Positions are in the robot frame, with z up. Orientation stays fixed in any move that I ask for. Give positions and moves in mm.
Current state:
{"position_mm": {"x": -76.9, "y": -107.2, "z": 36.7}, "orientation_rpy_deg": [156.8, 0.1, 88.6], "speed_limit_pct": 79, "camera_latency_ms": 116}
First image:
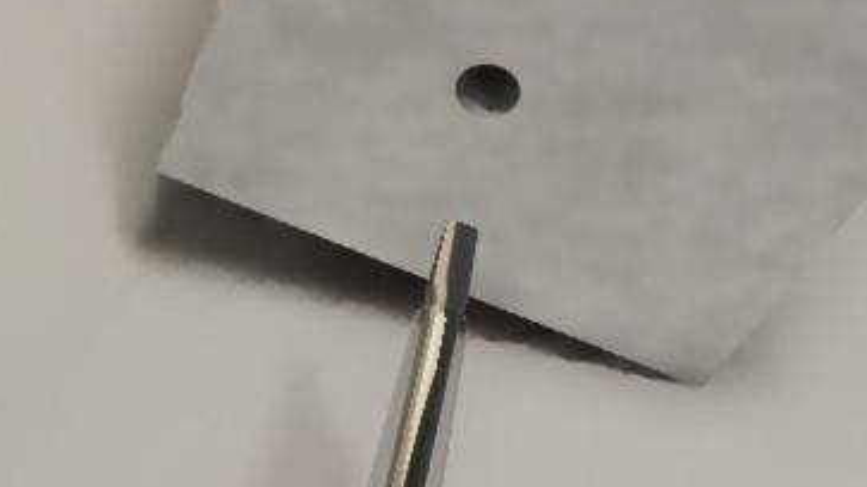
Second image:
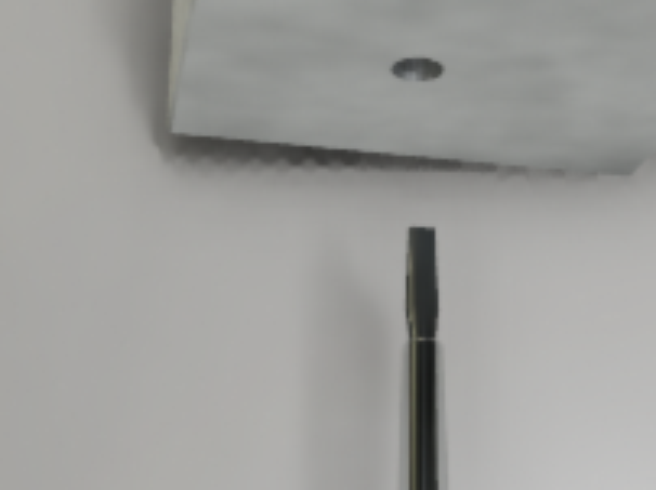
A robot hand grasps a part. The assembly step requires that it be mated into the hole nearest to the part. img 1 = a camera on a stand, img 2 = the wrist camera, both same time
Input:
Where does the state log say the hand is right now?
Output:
{"x": -76.9, "y": -107.2, "z": 36.7}
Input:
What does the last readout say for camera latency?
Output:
116 ms
